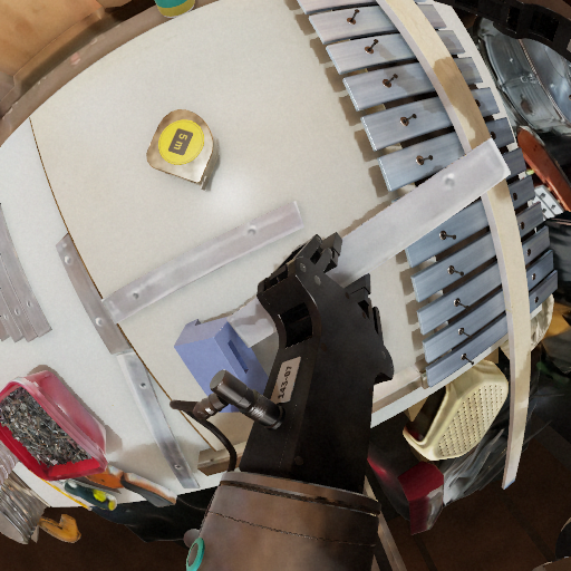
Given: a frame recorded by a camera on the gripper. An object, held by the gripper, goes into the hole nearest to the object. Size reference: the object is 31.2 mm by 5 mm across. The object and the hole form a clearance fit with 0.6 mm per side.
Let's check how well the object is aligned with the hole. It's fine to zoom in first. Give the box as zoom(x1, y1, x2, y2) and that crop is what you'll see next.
zoom(190, 290, 310, 410)
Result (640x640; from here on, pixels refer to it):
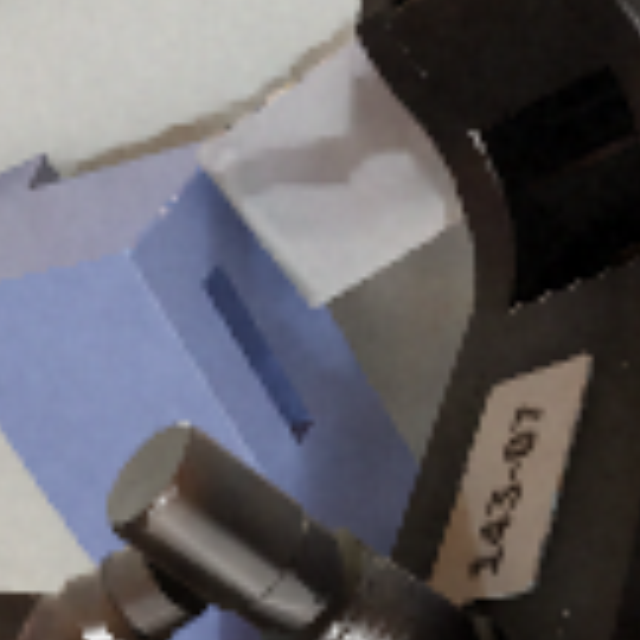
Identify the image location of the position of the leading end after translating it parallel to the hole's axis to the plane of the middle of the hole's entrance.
(239, 233)
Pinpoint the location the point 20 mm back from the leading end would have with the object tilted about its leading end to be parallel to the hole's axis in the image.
(360, 203)
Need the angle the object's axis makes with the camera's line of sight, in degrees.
52.5
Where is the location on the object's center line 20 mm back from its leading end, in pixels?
(345, 172)
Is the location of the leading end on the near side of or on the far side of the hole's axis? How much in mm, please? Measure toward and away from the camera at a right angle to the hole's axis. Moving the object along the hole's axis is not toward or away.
1.8 mm to the far side
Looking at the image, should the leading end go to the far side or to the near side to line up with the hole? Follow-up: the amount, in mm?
1.8 mm to the near side
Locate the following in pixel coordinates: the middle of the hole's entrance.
(259, 355)
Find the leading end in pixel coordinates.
(257, 228)
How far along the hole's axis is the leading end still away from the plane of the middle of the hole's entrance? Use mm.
3.8 mm
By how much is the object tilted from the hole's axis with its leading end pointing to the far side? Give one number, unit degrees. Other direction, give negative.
+3.4
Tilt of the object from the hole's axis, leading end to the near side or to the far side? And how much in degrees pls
3.4 deg to the far side
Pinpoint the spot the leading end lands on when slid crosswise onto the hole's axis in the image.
(277, 351)
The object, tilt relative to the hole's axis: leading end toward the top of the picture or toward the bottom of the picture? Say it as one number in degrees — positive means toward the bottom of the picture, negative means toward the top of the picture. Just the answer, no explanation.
+14.8
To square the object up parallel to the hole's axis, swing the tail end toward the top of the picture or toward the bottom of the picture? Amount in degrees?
14.8 deg down
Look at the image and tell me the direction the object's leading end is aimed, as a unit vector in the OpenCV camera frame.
[-0.75, 0.51, 0.41]
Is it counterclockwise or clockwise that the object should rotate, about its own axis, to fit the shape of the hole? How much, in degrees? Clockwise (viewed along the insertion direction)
2.0 deg counterclockwise
